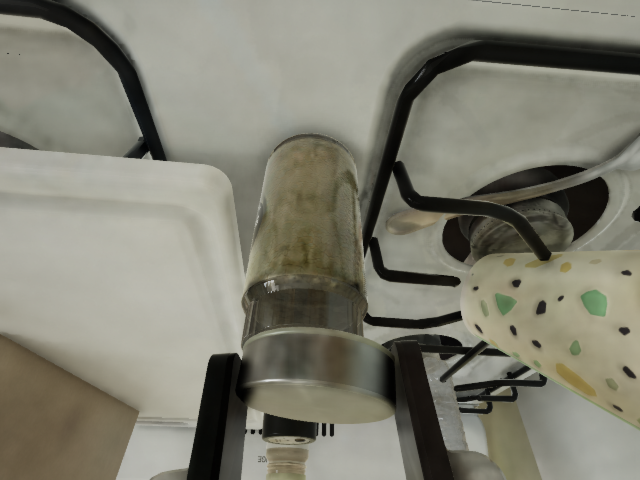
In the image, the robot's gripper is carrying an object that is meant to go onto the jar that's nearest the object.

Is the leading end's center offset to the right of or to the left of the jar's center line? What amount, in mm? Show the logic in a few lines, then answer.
Leading end at (318, 358), jar at (302, 351)
Gap along the axis ≈ 2.9 mm
Pushed straight on, it lands at (319, 348)
Its miss has a component of 16.0 px to the right
Scale that way ≈ 3.22 px/mm
Offset = 16.0 / 3.22 = 5.0 mm
Answer: 5.0 mm right
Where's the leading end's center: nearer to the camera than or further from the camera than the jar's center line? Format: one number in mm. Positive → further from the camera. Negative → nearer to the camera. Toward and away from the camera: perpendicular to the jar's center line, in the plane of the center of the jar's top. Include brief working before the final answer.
Leading end at (318, 358), jar at (302, 351)
Gap along the axis ≈ 2.9 mm
Pushed straight on, it lands at (319, 348)
Its miss has a component of 3.6 px nearer to the camera
Scale that way ≈ 1.23 px/mm
Offset = 3.6 / 1.23 = 2.9 mm
Answer: -2.9
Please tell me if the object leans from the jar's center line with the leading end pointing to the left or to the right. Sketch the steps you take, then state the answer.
Leading end at (318, 358)
10 mm back along its center line: (315, 393)
If it were straight, that would be at (318, 393)
The difference has a component of 2.7 px to the left
At about 3.53 px/mm, that's 2.7 / 3.53 = 0.8 mm
Its rear end leans asin(0.8 / 10) = 5° that way, so its leading end points to the right
Answer: right
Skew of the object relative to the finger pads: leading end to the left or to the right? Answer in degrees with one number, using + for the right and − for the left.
8
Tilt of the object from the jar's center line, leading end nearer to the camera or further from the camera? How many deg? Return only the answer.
1 deg nearer
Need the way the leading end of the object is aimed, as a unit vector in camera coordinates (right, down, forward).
[0.09, -0.78, 0.62]
